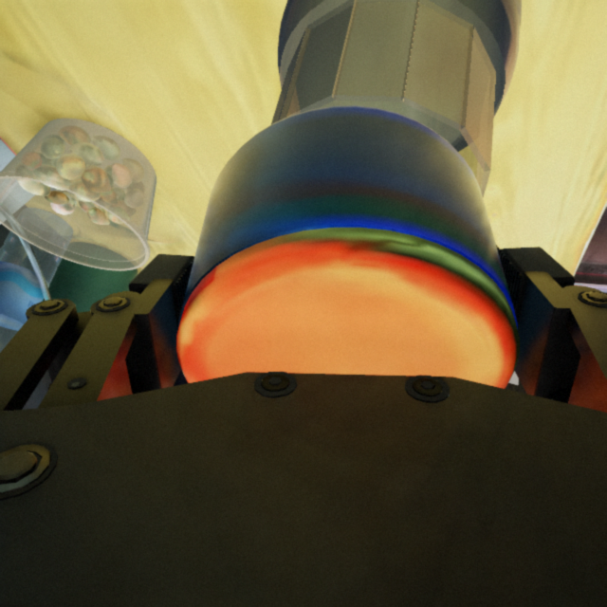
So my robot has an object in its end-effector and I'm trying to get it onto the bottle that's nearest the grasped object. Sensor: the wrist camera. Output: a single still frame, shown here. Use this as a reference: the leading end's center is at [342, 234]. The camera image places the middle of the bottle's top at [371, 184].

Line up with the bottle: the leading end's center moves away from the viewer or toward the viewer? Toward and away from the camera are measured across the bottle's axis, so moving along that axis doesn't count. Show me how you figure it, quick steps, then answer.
Leading end at [342, 234], bottle at [371, 184]
Gap along the axis ≈ 17.4 mm
Pushed straight on, it lands at [354, 176]
Its miss has a component of 4.9 px toward the viewer
Scale that way ≈ 2.59 px/mm
Offset = 4.9 / 2.59 = 1.9 mm
=> Away

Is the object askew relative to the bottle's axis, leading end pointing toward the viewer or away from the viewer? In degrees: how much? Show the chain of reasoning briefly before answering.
If it were straight, the object would be seen about 57° from end-on
It's seen about 39° from end-on
Its tail end leans 57 - 39 = 18° toward the viewer, so its leading end points away from the viewer
=> 18° away

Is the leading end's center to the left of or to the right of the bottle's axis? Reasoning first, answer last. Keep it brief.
Leading end at [342, 234], bottle at [371, 184]
Gap along the axis ≈ 17.4 mm
Pushed straight on, it lands at [354, 176]
Its miss has a component of 18.2 px to the left
Scale that way ≈ 3.99 px/mm
Offset = 18.2 / 3.99 = 4.6 mm
=> Left

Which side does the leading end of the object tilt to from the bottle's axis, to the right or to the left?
Left
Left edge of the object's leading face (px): [209, 222]
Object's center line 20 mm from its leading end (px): [342, 295]
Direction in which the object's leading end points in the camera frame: [0.05, -0.73, 0.68]
